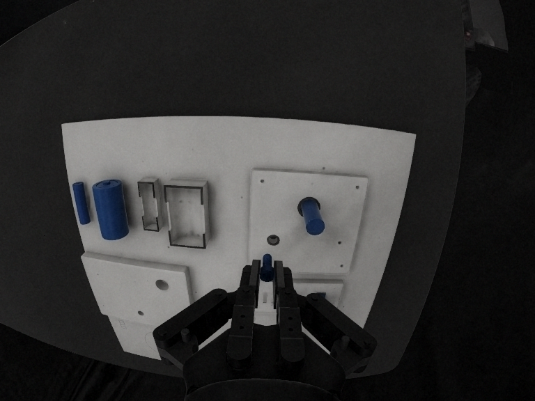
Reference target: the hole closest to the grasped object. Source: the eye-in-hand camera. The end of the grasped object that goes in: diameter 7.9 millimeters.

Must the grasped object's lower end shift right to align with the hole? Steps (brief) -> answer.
Leading end at (267, 257), hole at (273, 240)
Gap along the axis ≈ 33.9 mm
Pushed straight in, it lands at (268, 238)
Its miss has a component of 5.0 px left
Scale that way ≈ 0.99 px/mm
Offset = 5.0 / 0.99 = 5.1 mm
Final answer: yes
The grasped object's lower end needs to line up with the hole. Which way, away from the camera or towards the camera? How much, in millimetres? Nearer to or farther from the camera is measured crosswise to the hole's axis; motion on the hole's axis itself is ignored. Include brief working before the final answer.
Leading end at (267, 257), hole at (273, 240)
Gap along the axis ≈ 33.9 mm
Pushed straight in, it lands at (268, 238)
Its miss has a component of 1.4 px towards the camera
Scale that way ≈ 0.86 px/mm
Offset = 1.4 / 0.86 = 1.6 mm
Final answer: away, 1.6 mm
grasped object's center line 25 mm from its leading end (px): (267, 274)
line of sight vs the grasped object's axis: 34°
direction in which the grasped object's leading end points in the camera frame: [0.01, -0.37, 0.93]
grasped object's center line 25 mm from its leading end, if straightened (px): (266, 274)
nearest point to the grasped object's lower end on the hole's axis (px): (273, 259)
